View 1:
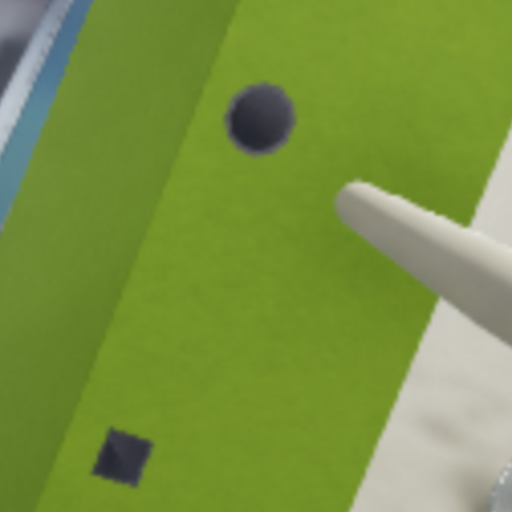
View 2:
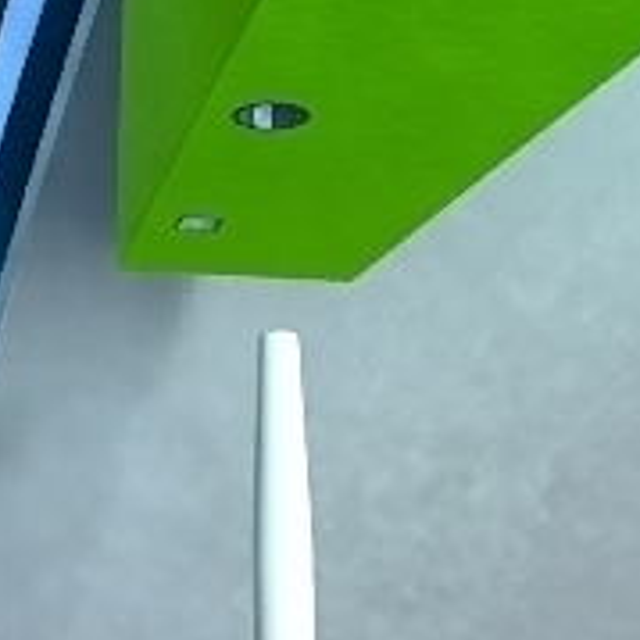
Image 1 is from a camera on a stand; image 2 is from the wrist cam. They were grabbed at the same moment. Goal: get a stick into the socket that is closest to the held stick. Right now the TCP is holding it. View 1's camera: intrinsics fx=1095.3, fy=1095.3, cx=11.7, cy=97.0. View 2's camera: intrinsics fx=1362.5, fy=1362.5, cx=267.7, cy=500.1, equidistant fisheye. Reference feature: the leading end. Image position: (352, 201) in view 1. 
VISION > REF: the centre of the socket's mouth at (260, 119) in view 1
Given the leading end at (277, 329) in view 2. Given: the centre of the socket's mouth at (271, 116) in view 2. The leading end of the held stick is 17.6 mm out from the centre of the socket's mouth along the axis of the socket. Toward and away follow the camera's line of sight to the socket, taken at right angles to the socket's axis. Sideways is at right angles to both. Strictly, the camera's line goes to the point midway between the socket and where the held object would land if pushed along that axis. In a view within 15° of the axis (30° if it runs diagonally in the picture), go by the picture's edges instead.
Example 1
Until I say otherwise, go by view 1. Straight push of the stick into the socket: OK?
Not yet. Swing the stick's back end 2.9° up in the image, pivoting on its leading end. Move the stick 3.0 mm up in the image and 1.4 mm toward the camera. Then push it straight in.
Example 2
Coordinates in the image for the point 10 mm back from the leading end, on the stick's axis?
(427, 245)
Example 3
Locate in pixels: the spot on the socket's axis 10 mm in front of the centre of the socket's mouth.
(309, 138)
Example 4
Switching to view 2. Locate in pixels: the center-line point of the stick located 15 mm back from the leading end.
(281, 511)
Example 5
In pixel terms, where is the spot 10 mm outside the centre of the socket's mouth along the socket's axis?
(271, 230)
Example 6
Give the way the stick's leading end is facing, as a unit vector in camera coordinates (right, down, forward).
[-0.02, -1.00, 0.02]
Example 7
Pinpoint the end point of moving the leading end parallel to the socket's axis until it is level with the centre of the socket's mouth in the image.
(277, 129)
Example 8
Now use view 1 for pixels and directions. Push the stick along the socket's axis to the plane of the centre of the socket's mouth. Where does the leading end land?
(259, 156)
